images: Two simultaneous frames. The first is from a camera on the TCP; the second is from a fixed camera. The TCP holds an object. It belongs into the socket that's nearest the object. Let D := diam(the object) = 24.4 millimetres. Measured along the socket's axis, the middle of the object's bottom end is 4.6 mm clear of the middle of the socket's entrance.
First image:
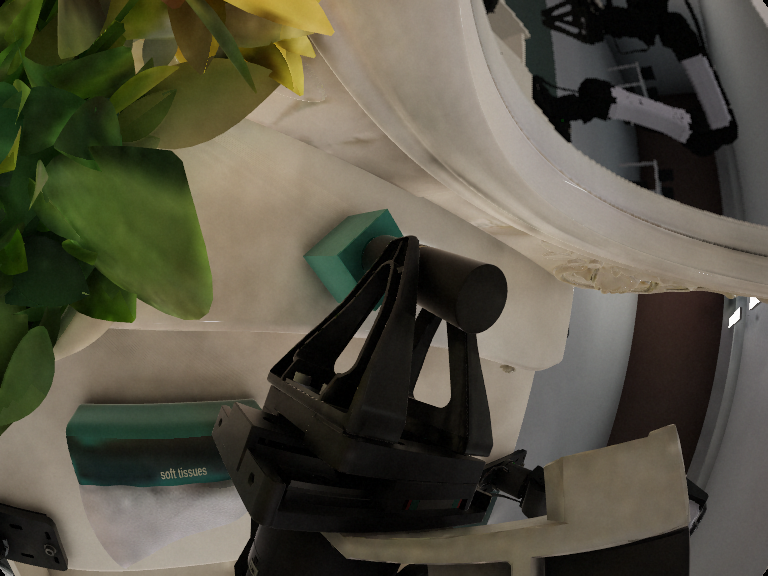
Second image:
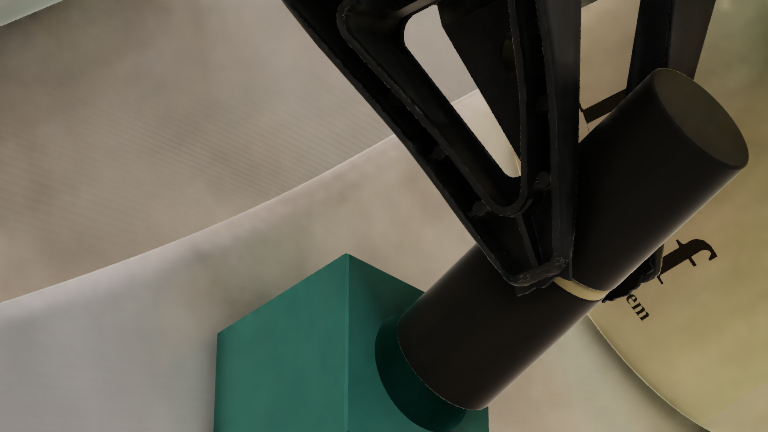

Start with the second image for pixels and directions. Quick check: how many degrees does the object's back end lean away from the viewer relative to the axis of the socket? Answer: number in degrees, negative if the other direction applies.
9

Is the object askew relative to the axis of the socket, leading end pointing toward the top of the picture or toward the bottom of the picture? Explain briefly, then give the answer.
Leading end at (443, 361)
50 mm back along its center line: (613, 199)
If it were straight, that would be at (628, 255)
The difference has a component of 56.3 px toward the top of the picture
At about 5.38 px/mm, that's 56.3 / 5.38 = 10.5 mm
Its back end leans asin(10.5 / 50) = 12° that way, so its leading end points toward the bottom of the picture
So: down

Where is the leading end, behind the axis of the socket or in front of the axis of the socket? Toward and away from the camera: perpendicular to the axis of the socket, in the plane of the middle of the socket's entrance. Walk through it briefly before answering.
The second image: leading end at (443, 361), socket at (422, 372)
The first image: leading end at (383, 258), socket at (380, 259)
Let g be the gap along the axis, d the offset away from the second image's camera, and s the offset downward in the second image
s ≈ 0.2 mm
In the second image it looks 4.7 mm out along the axis: 0.78 g + 0.62 d = 4.7
In the first image it looks 1.5 mm out along the axis: 0.61 g - 0.78 d + 0.12 s = 1.5
Solving: g = 4.6 mm, d = 1.7 mm
So: behind

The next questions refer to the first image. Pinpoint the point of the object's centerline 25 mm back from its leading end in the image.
(408, 268)

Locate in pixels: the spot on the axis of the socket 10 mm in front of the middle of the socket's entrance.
(392, 259)

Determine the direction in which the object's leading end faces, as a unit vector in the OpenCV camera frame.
[-0.45, -0.26, 0.85]

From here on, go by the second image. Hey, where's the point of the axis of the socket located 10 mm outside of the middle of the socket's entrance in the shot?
(457, 352)

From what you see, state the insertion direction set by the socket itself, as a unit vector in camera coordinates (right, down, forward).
[-0.67, 0.42, 0.61]

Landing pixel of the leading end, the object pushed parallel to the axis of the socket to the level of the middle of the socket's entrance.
(427, 370)

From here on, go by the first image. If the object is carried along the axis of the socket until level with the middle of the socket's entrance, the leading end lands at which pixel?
(378, 258)

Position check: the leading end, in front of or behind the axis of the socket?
in front

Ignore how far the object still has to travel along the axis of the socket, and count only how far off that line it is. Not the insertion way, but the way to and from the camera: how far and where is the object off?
1.7 mm too close to the camera
